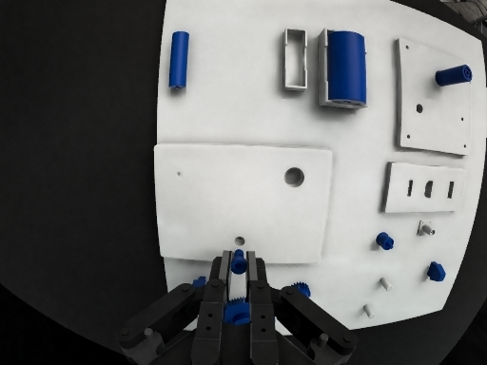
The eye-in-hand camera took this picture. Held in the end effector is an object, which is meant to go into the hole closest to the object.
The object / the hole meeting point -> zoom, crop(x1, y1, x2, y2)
crop(200, 220, 300, 320)
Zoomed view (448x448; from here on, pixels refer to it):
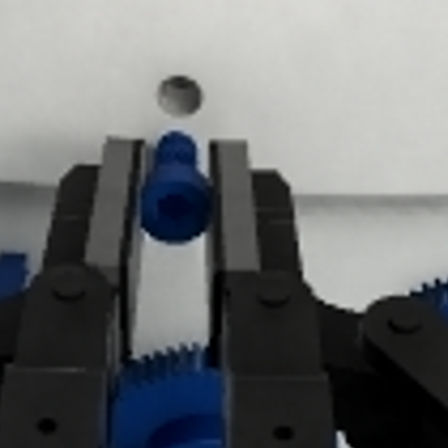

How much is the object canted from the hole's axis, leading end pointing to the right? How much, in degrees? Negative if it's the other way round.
-1

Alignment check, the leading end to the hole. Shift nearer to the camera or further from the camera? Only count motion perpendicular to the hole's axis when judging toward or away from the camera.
nearer

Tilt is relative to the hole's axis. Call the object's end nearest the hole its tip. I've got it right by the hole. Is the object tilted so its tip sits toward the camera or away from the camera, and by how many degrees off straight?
Tip away from the camera, 5°
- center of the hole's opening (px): (179, 97)
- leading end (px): (176, 150)
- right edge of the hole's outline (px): (202, 99)
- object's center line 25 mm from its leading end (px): (175, 205)
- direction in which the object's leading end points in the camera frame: [-0.01, -0.11, 0.99]
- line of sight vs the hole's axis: 25 deg
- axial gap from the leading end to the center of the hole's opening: 6.1 mm
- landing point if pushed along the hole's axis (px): (178, 136)
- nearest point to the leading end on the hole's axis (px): (177, 110)
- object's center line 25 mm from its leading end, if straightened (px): (170, 216)
